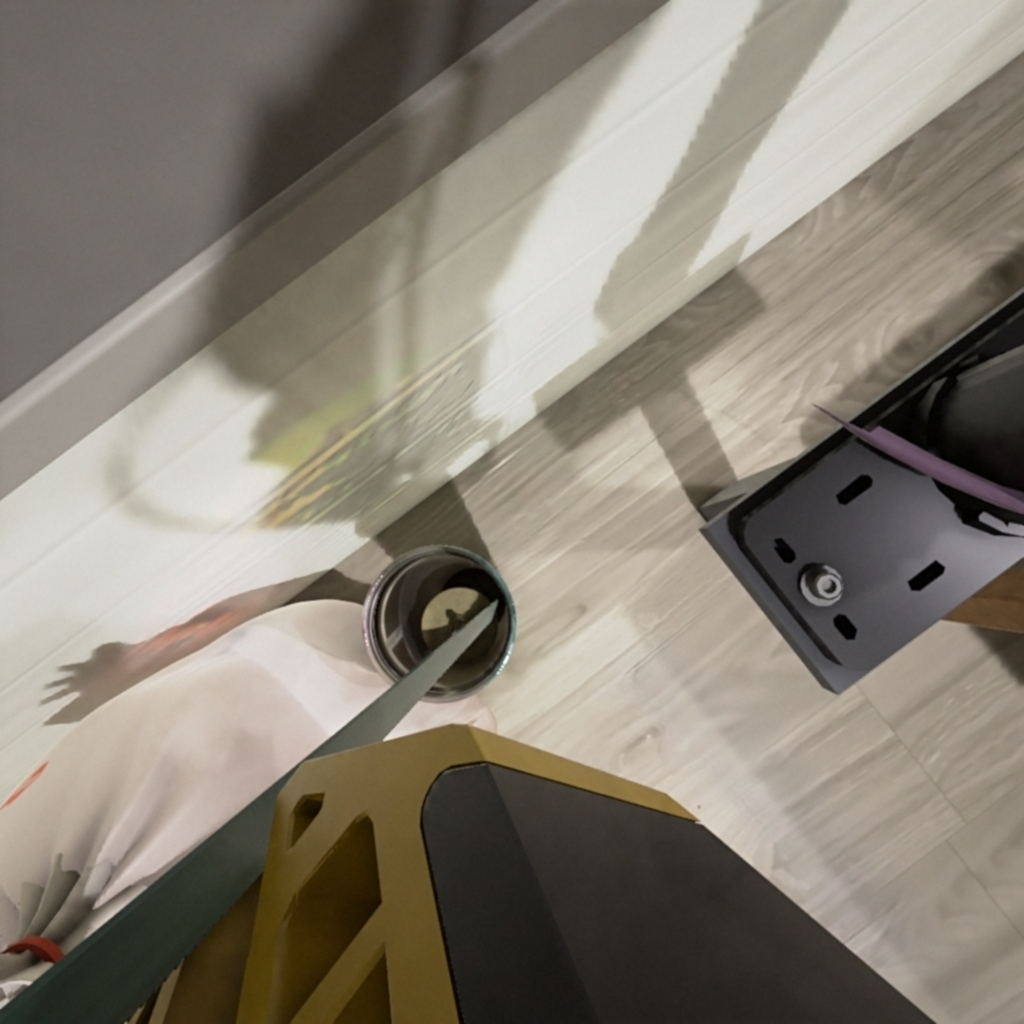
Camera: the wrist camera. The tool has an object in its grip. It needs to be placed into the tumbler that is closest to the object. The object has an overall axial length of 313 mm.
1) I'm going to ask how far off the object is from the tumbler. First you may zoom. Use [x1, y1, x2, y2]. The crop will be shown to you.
[220, 320, 720, 820]
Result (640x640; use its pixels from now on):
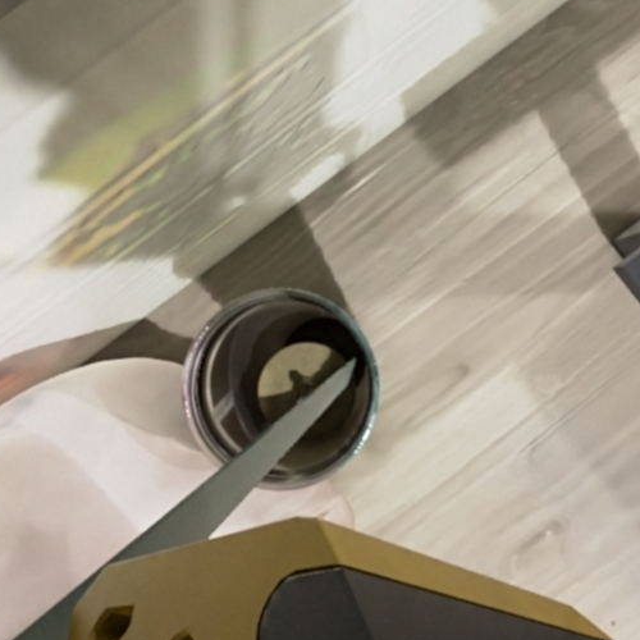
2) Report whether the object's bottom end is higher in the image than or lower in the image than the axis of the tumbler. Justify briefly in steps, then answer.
Leading end at (352, 368), tumbler at (279, 388)
Gap along the axis ≈ 4.0 mm
Pushed straight in, it lands at (352, 368)
Its miss has a component of 20.9 px up in the image
Scale that way ≈ 2.19 px/mm
Offset = 20.9 / 2.19 = 9.5 mm
Final answer: higher
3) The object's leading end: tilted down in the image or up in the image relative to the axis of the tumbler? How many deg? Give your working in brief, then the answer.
Leading end at (352, 368)
50 mm back along its center line: (338, 381)
If it were straight, that would be at (340, 381)
The difference has a component of 0.8 px down in the image
At about 2.64 px/mm, that's 0.8 / 2.64 = 0.3 mm
Its tail end leans asin(0.3 / 50) = 0° that way
Final answer: 0°
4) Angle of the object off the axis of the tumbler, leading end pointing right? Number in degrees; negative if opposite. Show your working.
Leading end at (352, 368)
50 mm back along its center line: (338, 381)
If it were straight, that would be at (340, 381)
The difference has a component of 1.2 px left
At about 2.6 px/mm, that's 1.2 / 2.6 = 0.5 mm
Its tail end leans asin(0.5 / 50) = 1° that way, so its leading end points right
Final answer: 1
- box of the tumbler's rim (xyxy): [185, 293, 373, 485]
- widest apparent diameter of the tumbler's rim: 192 px
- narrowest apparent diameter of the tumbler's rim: 187 px
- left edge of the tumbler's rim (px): (185, 387)
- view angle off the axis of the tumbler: 13°
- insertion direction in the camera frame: [0.06, 0.08, 0.99]
